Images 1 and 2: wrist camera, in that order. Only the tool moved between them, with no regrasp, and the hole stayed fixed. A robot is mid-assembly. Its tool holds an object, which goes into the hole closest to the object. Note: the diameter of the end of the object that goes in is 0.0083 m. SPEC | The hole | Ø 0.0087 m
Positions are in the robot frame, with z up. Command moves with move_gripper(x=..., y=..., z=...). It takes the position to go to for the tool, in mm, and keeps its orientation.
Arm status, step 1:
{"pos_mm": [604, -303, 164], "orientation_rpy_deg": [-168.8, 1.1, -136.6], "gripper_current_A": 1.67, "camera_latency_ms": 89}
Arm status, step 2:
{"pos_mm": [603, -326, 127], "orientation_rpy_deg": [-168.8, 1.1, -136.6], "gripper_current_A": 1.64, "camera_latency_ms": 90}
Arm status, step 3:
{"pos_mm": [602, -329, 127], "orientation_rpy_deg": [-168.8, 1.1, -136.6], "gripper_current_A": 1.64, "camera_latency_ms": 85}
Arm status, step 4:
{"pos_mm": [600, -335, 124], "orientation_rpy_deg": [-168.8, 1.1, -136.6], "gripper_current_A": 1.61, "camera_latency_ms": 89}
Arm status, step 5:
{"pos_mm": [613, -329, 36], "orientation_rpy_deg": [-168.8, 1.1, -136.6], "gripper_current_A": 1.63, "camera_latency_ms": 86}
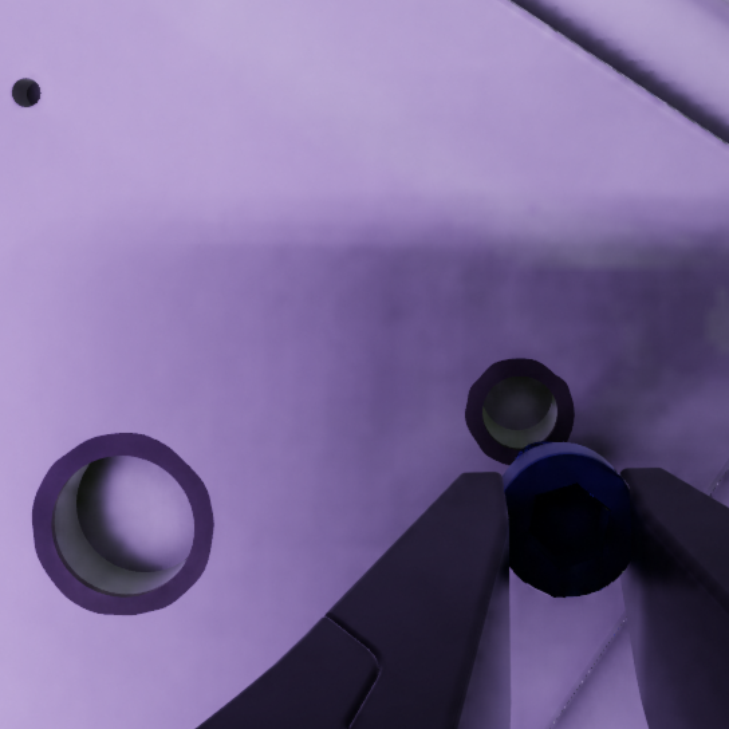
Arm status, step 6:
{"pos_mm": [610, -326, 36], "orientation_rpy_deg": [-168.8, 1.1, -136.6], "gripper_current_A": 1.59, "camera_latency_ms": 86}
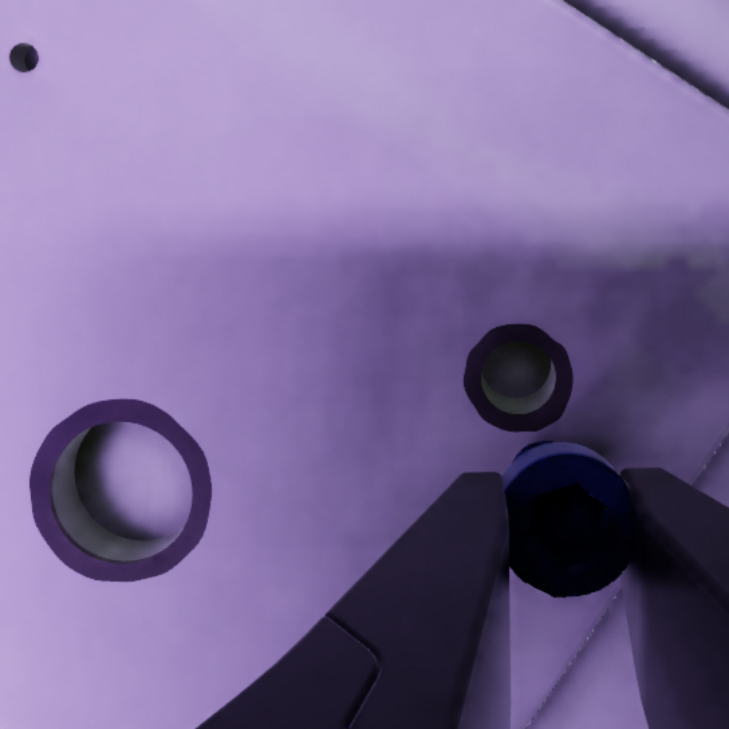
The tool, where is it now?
[610, -326, 36]
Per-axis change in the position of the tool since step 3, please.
[8, 3, -91]
